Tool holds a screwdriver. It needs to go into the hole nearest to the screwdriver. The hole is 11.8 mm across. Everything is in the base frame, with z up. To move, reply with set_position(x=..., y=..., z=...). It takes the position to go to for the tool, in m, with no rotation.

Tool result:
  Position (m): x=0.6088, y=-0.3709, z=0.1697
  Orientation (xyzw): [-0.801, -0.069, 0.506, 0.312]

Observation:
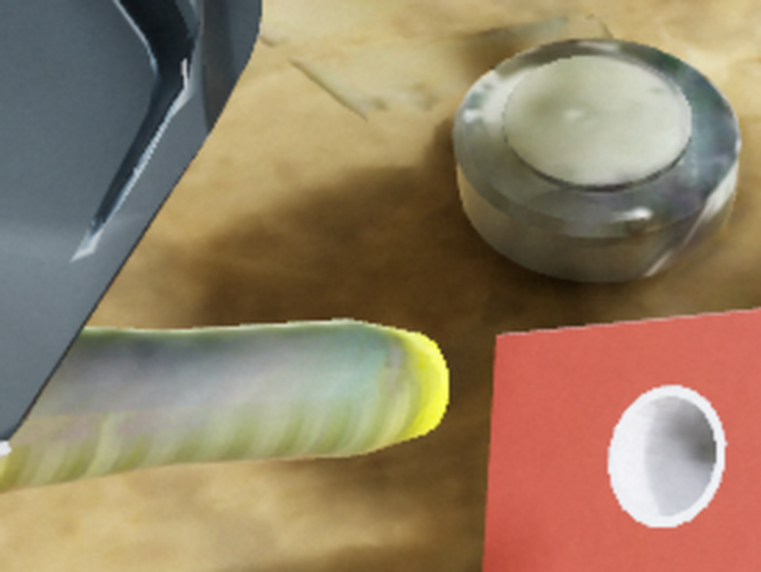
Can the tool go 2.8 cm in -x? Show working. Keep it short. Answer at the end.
Now at x=0.6088, y=-0.3709, z=0.1697
Move by x=-0.0280, y=0.0000, z=0.0000
x: 0.6088 - 0.0280 = 0.5808
y: -0.3709 + 0.0000 = -0.3709
z: 0.1697 + 0.0000 = 0.1697
So: set_position(x=0.5808, y=-0.3709, z=0.1697)
